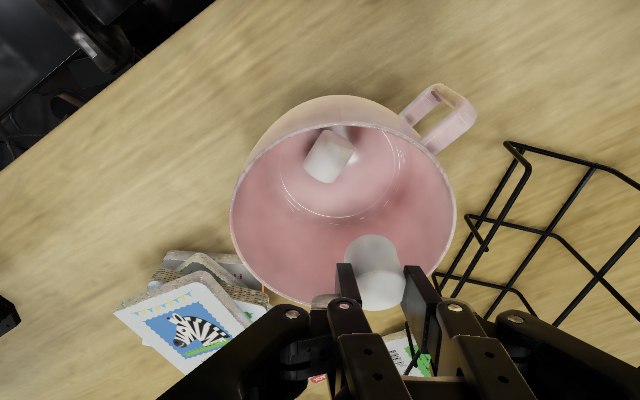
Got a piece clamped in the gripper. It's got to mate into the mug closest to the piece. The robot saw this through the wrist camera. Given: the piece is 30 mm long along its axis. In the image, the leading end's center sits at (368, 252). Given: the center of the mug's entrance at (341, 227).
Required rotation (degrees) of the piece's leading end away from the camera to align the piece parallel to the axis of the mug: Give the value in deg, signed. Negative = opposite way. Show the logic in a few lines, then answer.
If it were straight, the piece would be seen about 40° from end-on
It's seen about 41° from end-on
Its tail end leans 41 - 40 = 1° away from the camera, so its leading end points towards the camera
So: 1
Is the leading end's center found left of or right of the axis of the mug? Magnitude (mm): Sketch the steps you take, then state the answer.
Leading end at (368, 252), mug at (341, 227)
Gap along the axis ≈ 14.8 mm
Pushed straight in, it lands at (366, 235)
Its miss has a component of 23.8 px right
Scale that way ≈ 1.76 px/mm
Offset = 23.8 / 1.76 = 13.5 mm
So: 13.5 mm right
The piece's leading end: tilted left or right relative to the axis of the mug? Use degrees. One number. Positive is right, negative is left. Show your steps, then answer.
Leading end at (368, 252)
20 mm back along its center line: (374, 278)
If it were straight, that would be at (373, 278)
The difference has a component of 1.3 px right
At about 2.07 px/mm, that's 1.3 / 2.07 = 0.6 mm
Its tail end leans asin(0.6 / 20) = 2° that way, so its leading end points left
So: -2
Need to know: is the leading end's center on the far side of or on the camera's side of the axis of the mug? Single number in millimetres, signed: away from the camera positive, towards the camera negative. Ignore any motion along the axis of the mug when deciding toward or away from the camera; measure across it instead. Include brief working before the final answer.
Leading end at (368, 252), mug at (341, 227)
Gap along the axis ≈ 14.8 mm
Pushed straight in, it lands at (366, 235)
Its miss has a component of 10.7 px away from the camera
Scale that way ≈ 1.43 px/mm
Offset = 10.7 / 1.43 = 7.5 mm
So: 7.5
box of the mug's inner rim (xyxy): [234, 122, 450, 303]
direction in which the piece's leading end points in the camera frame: [-0.02, -0.52, 0.86]
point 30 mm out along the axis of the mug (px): (343, 262)
